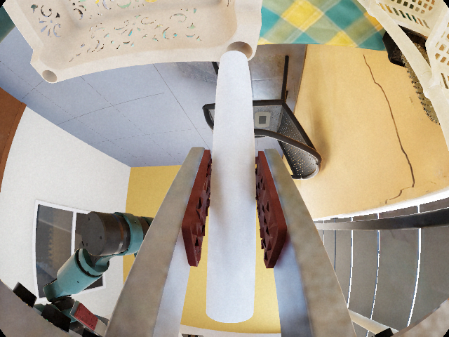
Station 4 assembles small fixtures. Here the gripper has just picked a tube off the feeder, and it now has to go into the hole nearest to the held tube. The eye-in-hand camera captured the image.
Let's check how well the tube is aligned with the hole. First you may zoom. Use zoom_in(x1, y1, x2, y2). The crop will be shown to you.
zoom_in(160, 0, 310, 150)
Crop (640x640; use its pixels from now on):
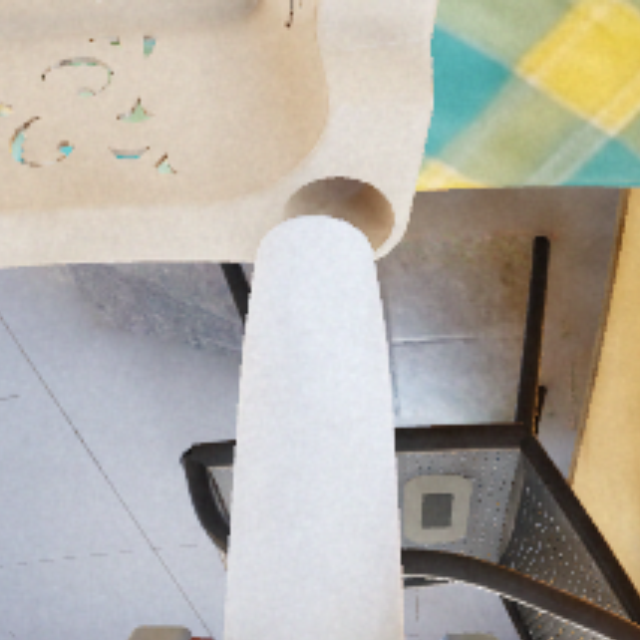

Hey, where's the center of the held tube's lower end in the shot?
x=314, y=257

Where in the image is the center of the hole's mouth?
x=338, y=220

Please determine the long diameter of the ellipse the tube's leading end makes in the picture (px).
117 px

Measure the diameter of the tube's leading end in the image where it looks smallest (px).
84 px

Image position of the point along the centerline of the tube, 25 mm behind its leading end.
x=315, y=398

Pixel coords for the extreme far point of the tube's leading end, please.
x=316, y=298

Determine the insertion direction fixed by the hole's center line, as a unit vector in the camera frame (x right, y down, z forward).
[0.02, -0.95, 0.30]

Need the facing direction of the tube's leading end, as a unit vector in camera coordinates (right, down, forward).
[0.03, -0.95, 0.30]

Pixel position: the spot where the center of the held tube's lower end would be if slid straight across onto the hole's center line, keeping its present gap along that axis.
x=340, y=279

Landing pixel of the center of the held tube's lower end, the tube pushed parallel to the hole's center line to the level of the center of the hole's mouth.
x=314, y=199

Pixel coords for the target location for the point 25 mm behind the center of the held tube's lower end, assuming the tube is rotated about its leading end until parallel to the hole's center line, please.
x=316, y=398

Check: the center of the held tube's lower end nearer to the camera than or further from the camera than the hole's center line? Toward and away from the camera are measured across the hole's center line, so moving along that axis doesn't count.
nearer

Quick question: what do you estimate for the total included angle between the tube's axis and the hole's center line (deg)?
0°
